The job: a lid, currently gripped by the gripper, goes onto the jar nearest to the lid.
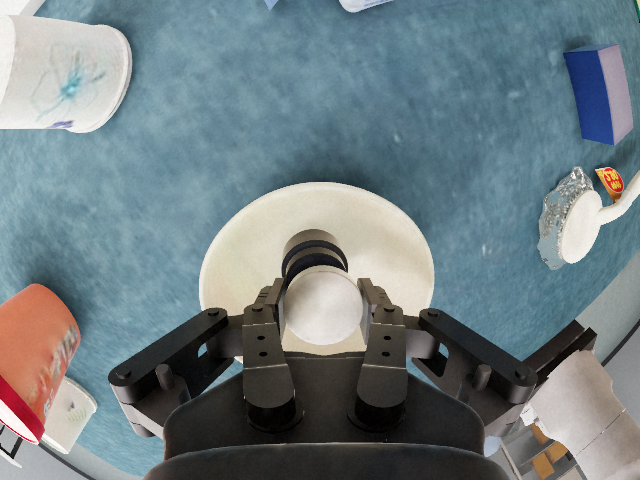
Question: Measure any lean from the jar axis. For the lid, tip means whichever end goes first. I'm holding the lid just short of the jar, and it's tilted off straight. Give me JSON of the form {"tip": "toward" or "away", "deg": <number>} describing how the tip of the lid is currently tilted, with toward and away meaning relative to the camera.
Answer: {"tip": "away", "deg": 16}
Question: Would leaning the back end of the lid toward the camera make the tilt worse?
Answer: Yes
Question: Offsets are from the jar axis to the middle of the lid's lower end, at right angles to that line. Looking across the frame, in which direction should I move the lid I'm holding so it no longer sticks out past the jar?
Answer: To the left.
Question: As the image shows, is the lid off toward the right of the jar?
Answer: Yes
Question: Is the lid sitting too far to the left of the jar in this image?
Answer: No
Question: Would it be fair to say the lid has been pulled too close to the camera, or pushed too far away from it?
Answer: pushed
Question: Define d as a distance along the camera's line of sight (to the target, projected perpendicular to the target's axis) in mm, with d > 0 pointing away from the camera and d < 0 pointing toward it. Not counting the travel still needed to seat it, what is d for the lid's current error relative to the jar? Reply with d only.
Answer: 6.2
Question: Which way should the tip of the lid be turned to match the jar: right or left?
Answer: Left
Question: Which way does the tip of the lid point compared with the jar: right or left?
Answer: Right
